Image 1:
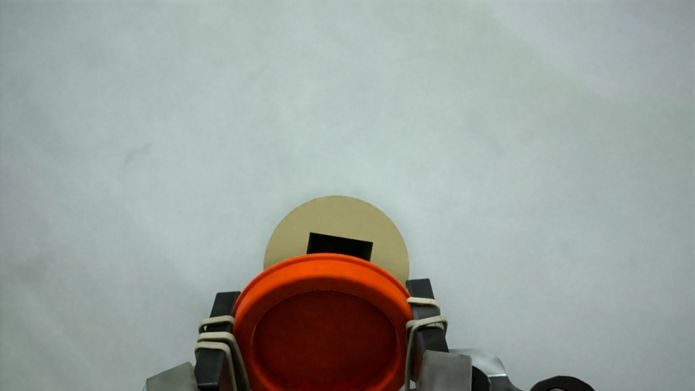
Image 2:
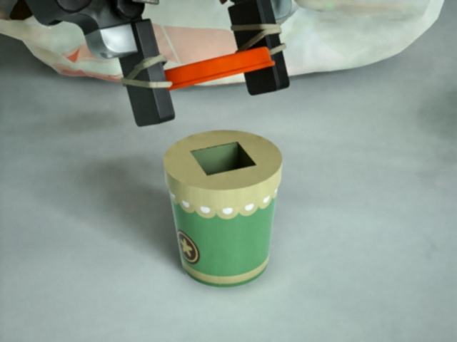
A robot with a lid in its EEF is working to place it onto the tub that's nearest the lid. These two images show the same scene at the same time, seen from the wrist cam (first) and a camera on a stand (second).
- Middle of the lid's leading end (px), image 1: x=325, y=333
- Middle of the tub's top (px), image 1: x=336, y=268
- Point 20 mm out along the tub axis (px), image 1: x=337, y=277
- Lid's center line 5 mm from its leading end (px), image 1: x=325, y=345
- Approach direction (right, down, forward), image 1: [-0.02, 0.00, 1.00]
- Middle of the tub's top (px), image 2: x=222, y=158
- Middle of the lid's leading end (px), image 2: x=210, y=80
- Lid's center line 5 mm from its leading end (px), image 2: x=207, y=67
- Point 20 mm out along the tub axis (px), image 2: x=221, y=112
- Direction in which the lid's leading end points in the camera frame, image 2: [0.23, 0.96, 0.13]
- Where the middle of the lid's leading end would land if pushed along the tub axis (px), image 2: x=211, y=140
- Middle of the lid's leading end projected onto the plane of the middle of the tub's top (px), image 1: x=326, y=313
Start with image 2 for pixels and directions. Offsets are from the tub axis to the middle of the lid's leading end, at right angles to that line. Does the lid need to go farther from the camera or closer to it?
Closer to the camera, by 14.1 mm.
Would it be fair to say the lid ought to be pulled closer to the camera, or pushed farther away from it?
pulled
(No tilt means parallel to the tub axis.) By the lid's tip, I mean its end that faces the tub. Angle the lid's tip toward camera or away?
away
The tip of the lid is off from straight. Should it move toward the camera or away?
away
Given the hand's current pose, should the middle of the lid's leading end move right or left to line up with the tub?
Right
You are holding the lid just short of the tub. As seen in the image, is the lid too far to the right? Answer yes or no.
No
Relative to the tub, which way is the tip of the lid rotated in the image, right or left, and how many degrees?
Right, 12 degrees
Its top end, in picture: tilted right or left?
left
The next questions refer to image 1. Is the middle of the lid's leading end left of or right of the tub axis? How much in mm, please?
3.1 mm left
